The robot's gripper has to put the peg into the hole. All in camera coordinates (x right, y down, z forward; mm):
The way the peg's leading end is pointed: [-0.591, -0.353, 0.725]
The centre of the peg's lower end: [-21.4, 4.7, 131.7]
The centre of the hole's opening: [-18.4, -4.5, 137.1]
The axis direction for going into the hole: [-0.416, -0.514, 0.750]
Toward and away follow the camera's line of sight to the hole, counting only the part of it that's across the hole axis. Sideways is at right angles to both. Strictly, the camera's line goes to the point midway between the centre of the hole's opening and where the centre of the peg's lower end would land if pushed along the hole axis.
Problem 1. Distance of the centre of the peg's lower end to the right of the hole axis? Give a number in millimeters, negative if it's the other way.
-8
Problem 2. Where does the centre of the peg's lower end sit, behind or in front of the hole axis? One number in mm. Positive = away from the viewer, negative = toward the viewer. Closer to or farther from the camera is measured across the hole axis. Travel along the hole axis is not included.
2
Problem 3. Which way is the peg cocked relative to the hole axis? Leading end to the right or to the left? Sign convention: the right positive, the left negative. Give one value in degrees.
-14
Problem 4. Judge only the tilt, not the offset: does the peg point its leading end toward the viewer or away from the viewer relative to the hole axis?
away
